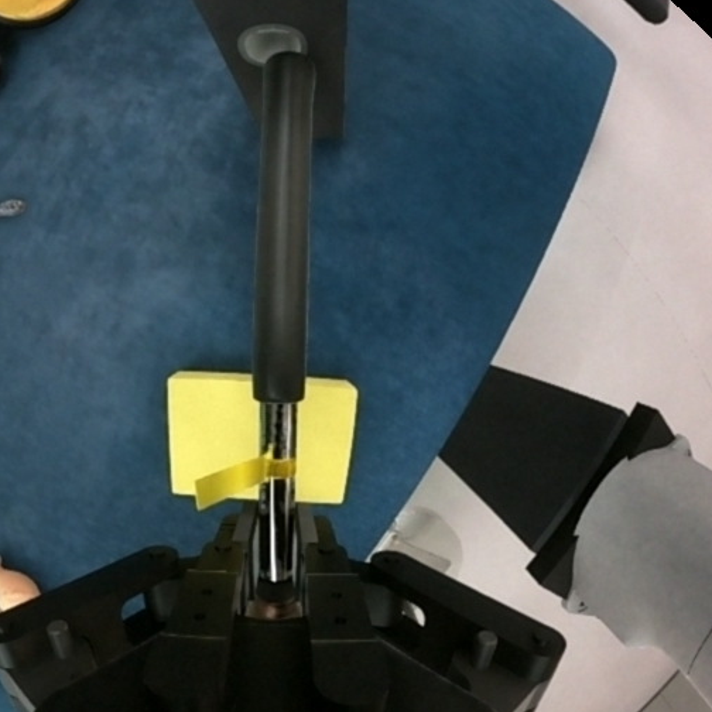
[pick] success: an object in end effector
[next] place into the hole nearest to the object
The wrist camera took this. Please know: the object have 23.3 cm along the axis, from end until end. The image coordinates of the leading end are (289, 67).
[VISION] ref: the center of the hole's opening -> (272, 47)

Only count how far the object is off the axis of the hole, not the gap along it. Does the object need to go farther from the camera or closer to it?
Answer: Closer to the camera, by 6.9 mm.
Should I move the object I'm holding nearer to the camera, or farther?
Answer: I should move it nearer.
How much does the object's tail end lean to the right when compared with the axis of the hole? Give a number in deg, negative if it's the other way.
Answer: -1
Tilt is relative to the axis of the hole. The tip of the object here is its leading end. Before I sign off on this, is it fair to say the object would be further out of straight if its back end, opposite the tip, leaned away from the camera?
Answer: No
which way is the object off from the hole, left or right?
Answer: right
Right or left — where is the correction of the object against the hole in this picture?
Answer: Left
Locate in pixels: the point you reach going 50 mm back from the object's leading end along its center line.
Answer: (285, 171)
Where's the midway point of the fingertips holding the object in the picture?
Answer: (276, 532)
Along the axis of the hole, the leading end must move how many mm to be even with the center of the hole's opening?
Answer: 5.4 mm
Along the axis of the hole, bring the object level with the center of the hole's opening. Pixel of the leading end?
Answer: (289, 57)
